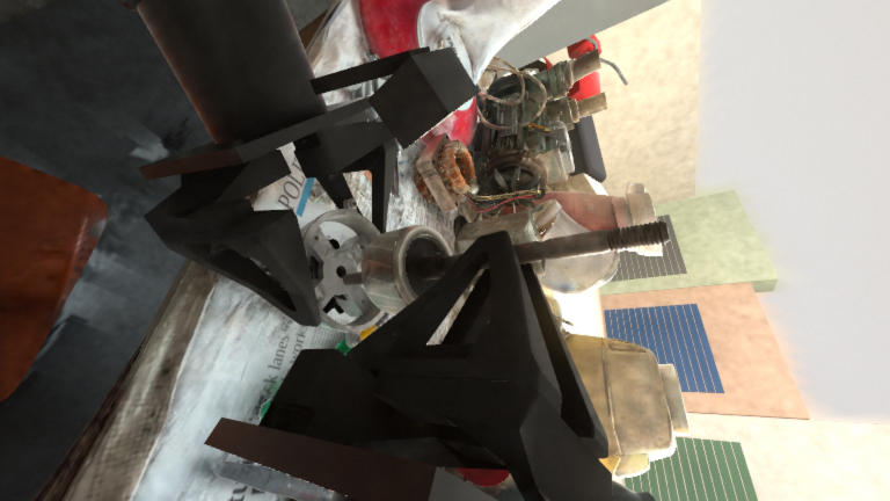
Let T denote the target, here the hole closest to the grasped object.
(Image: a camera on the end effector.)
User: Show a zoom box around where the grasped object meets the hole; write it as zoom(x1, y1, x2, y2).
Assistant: zoom(300, 230, 420, 350)
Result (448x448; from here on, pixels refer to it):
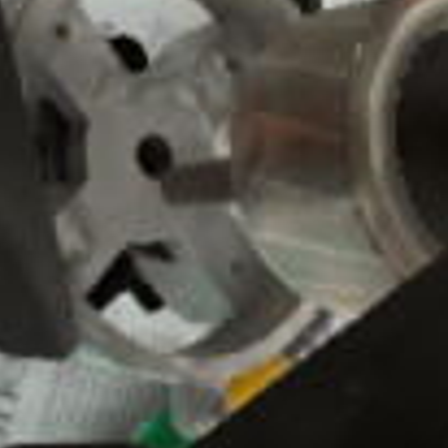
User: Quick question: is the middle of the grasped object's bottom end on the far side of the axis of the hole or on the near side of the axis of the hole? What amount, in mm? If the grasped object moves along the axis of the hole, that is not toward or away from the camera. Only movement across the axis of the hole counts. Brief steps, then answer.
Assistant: Leading end at [180, 187], hole at [154, 156]
Gap along the axis ≈ 11.6 mm
Pushed straight in, it lands at [131, 195]
Its miss has a component of 29.1 px to the near side
Scale that way ≈ 4.43 px/mm
Offset = 29.1 / 4.43 = 6.6 mm
Answer: 6.6 mm to the near side
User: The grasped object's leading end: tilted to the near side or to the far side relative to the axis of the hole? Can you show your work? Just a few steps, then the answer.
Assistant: If it were straight, the grasped object would be seen about 44° from end-on
It's seen about 36° from end-on
Its rear end leans 44 - 36 = 8° to the near side, so its leading end points to the far side
Answer: Far side
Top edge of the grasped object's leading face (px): [176, 164]
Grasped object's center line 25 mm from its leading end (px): [277, 172]
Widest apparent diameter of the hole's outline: 46 px
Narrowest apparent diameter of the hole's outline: 35 px
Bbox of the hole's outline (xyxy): [136, 134, 172, 179]
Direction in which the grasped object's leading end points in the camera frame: [-0.78, 0.15, 0.60]
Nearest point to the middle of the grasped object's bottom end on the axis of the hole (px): [202, 147]
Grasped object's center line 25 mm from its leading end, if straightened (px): [293, 167]
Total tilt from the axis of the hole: 8 deg
